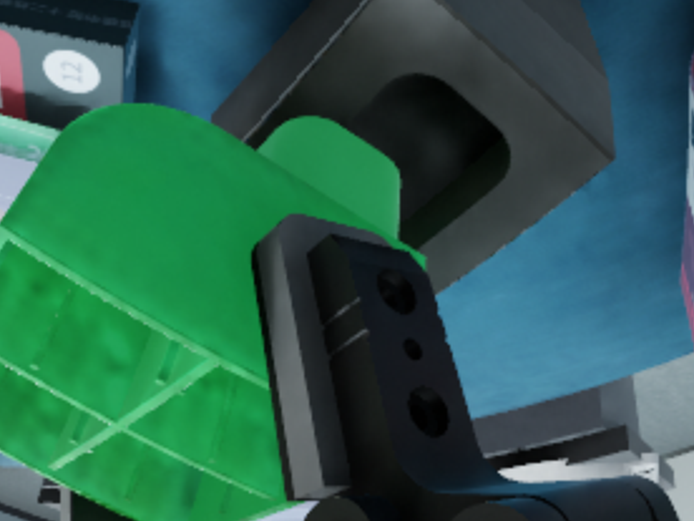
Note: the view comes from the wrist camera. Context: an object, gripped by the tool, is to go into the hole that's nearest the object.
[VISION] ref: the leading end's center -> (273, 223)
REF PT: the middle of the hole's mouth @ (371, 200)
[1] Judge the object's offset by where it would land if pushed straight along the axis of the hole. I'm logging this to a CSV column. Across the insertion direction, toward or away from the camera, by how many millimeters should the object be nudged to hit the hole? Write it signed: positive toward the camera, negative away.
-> 14.4

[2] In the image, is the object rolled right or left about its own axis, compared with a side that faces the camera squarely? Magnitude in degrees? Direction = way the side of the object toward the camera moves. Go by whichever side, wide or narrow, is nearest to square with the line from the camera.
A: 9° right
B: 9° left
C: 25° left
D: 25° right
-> D

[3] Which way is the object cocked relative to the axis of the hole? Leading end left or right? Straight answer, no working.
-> left

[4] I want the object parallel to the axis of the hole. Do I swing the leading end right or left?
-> right

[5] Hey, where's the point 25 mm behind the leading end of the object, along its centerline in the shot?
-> (250, 315)

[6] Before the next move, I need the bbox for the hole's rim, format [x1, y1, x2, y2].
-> [254, 73, 509, 297]

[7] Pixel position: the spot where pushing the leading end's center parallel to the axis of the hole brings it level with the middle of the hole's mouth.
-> (282, 211)

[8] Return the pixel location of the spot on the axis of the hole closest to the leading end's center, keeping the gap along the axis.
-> (365, 213)
